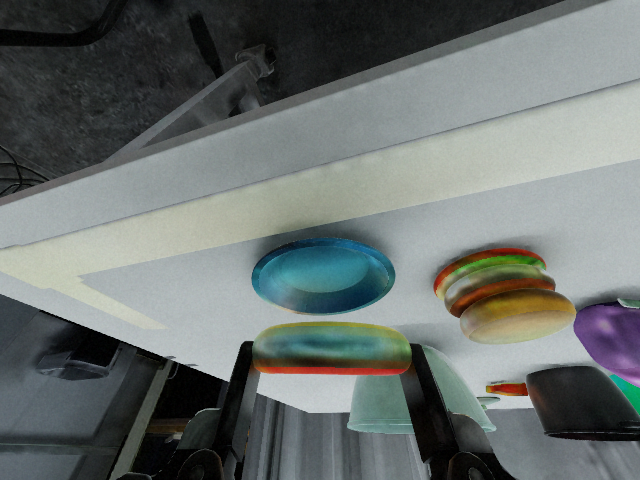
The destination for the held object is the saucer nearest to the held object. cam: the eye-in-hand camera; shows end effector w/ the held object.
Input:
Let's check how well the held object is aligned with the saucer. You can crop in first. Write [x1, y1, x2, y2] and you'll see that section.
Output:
[130, 60, 440, 370]
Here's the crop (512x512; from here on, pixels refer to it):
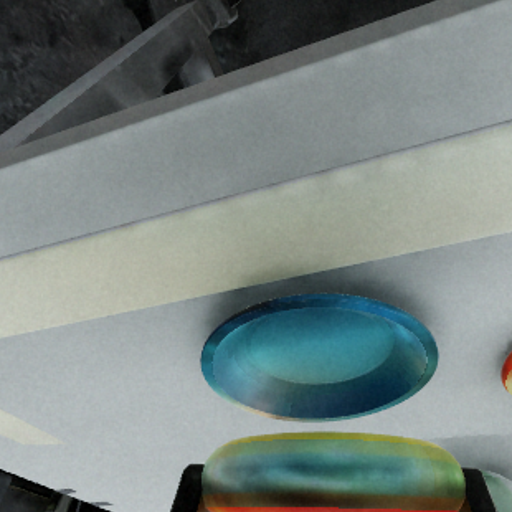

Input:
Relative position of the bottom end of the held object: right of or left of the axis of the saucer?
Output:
right

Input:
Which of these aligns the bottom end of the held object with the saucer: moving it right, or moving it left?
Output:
left

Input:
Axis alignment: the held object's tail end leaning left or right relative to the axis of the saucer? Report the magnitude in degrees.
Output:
left, 1°

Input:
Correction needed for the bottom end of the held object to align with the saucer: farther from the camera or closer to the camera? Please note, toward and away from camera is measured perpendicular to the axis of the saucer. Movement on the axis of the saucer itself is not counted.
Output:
farther

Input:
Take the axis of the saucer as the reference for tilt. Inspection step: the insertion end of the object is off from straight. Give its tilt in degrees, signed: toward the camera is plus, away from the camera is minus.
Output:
14°

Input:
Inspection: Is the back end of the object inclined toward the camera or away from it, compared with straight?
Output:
The back end is inclined 14° away from the camera.
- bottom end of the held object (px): (331, 446)
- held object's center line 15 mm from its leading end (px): (331, 501)
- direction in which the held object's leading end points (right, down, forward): [0.02, -0.87, 0.48]
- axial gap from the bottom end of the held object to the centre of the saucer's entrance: 40 mm
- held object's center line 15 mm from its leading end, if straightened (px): (332, 499)
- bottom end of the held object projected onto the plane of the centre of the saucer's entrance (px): (329, 341)
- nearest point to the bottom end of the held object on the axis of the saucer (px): (318, 470)
